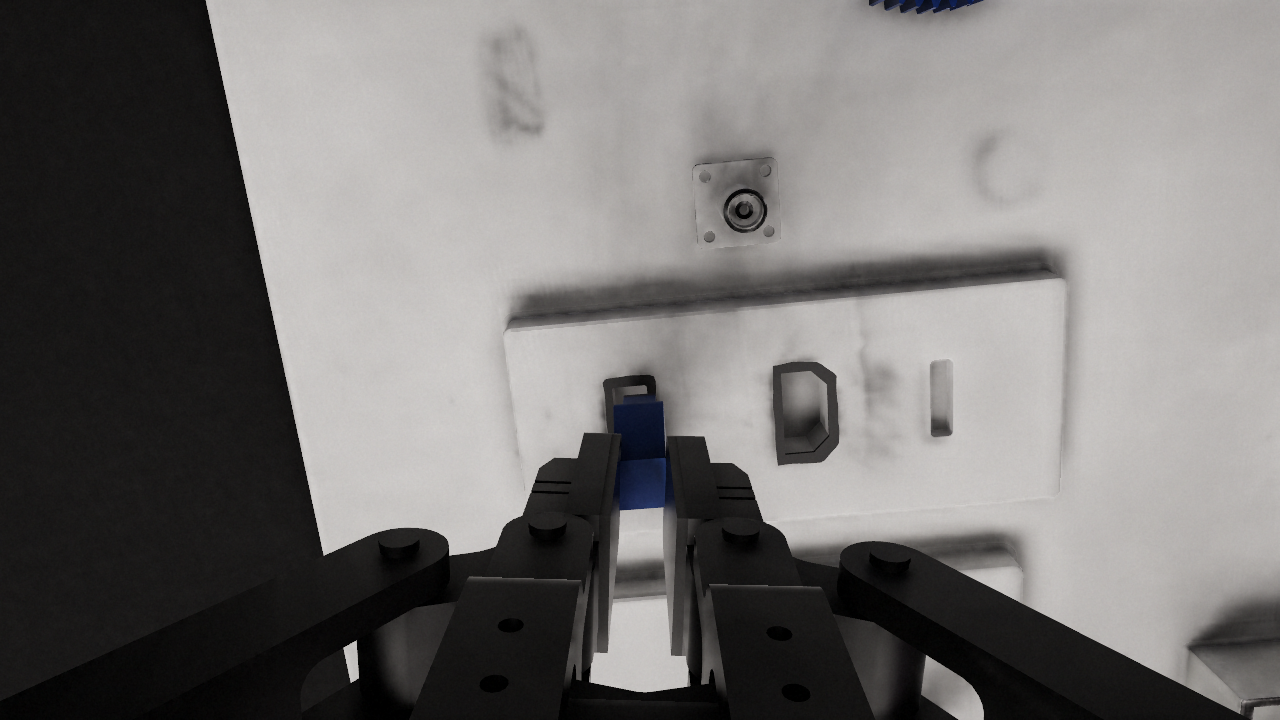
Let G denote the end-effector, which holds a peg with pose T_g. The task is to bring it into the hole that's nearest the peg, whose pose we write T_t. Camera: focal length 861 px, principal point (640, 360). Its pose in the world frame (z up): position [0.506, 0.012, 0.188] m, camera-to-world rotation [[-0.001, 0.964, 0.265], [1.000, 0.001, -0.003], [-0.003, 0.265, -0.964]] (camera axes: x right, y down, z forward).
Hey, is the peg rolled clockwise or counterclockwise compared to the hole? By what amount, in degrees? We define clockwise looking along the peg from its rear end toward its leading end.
clockwise, 1°

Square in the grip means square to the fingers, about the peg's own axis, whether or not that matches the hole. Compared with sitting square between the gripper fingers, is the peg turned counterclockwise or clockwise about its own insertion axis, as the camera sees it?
Counterclockwise

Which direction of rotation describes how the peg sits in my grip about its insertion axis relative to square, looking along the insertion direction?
Counterclockwise

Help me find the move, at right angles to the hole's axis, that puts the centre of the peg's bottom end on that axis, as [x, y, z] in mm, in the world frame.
[0.0, -2.1, 0.0]

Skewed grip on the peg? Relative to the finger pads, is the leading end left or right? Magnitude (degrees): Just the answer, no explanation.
0°

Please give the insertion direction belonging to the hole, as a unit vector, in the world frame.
[0.00, 0.00, -1.00]

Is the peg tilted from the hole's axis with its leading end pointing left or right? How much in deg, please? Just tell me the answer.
0°

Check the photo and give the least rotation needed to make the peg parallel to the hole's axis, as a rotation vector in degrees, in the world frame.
[0, 1, 0]
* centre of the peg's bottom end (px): (643, 435)
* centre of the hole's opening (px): (633, 429)
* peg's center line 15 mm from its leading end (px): (642, 462)
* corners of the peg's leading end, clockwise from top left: (623, 395), (655, 392), (662, 474), (630, 477)
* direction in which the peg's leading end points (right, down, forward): [0.01, -0.26, 0.97]
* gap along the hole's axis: 3.8 mm
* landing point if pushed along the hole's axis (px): (643, 429)
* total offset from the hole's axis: 2.1 mm
